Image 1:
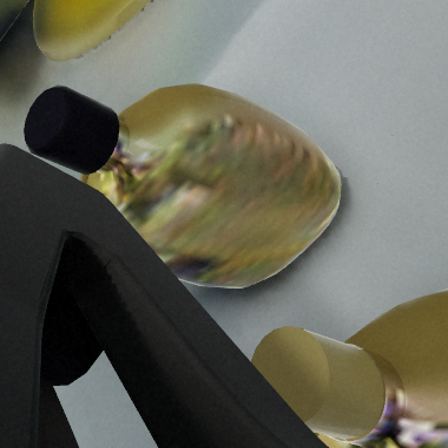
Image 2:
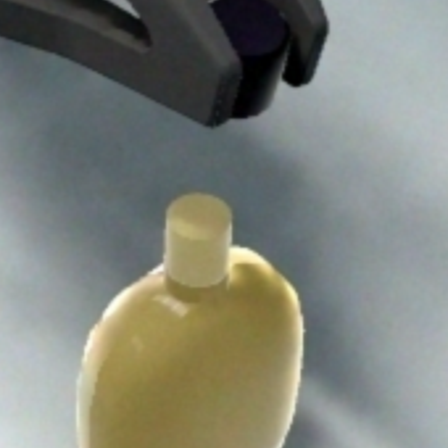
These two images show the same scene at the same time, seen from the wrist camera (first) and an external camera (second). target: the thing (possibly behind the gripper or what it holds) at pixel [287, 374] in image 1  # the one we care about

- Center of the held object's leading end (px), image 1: (79, 314)
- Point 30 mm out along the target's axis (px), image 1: (105, 321)
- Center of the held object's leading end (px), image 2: (230, 85)
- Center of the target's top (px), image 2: (199, 216)
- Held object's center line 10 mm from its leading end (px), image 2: (240, 42)
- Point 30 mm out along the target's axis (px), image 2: (206, 82)
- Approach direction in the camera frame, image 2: [-0.07, 0.62, 0.78]
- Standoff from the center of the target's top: 30.2 mm
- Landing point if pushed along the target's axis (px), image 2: (221, 220)
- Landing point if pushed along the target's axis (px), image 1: (261, 367)
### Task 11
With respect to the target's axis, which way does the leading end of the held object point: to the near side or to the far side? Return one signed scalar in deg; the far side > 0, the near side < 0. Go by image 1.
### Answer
-8
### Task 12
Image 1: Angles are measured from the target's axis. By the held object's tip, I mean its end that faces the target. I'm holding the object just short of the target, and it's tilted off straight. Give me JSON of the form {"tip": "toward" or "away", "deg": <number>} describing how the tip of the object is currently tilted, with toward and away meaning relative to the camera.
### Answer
{"tip": "toward", "deg": 8}
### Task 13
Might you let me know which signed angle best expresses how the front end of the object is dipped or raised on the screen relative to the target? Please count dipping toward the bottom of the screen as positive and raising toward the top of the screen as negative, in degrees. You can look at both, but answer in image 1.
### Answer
+6°
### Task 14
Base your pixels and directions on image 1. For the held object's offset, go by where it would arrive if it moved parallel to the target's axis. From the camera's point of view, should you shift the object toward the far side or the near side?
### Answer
The near side
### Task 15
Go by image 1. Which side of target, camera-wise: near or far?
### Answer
Far.
